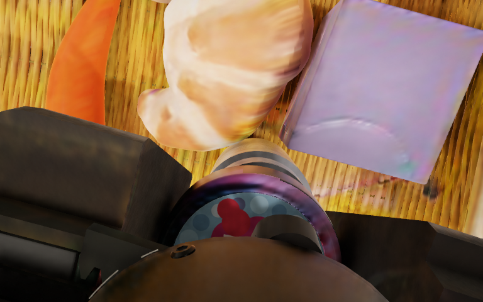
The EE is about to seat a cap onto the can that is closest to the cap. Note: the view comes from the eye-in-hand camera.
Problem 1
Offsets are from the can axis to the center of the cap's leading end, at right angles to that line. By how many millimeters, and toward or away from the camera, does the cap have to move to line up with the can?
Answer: 1.0 mm toward the camera.
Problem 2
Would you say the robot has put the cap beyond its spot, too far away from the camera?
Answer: Yes
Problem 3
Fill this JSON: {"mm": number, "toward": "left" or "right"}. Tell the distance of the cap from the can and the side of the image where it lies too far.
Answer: {"mm": 3.8, "toward": "left"}
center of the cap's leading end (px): x=247, y=248
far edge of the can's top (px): x=260, y=270
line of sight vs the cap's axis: 17.8°
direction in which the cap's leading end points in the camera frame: [0.01, -0.10, 0.99]
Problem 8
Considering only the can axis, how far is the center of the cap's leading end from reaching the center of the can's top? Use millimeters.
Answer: Hard to tell from nearly end-on: probably 28 to 46 mm. A look from the side would settle it.
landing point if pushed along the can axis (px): x=247, y=219
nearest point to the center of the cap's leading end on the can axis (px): x=260, y=244
